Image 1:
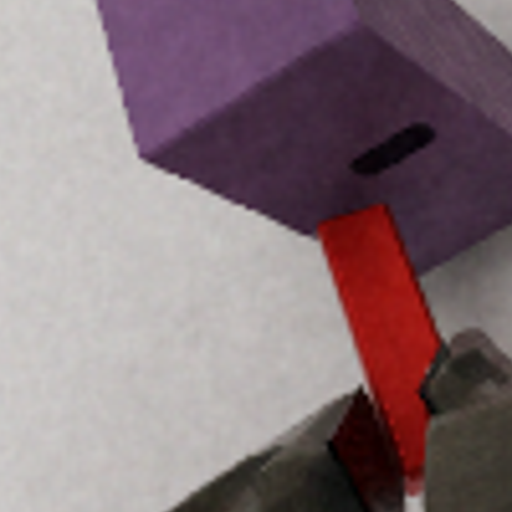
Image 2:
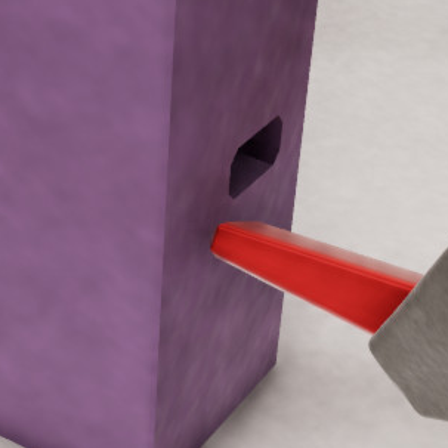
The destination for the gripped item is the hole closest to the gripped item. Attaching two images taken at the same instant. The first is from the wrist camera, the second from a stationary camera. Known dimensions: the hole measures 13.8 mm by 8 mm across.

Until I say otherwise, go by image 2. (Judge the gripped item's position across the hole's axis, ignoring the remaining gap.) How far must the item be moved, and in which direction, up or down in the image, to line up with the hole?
11 mm up
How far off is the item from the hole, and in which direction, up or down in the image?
11 mm down
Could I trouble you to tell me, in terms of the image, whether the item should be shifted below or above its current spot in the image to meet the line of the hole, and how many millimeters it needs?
Above, 11 mm
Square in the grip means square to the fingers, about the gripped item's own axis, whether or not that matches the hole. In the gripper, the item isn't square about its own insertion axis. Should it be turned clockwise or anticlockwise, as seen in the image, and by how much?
anticlockwise, 22.0°
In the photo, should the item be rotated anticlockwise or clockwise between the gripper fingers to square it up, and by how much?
It should be rotated 22.0° anticlockwise between the fingers.
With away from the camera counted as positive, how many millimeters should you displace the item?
7 mm
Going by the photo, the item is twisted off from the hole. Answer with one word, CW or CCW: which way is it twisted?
CW
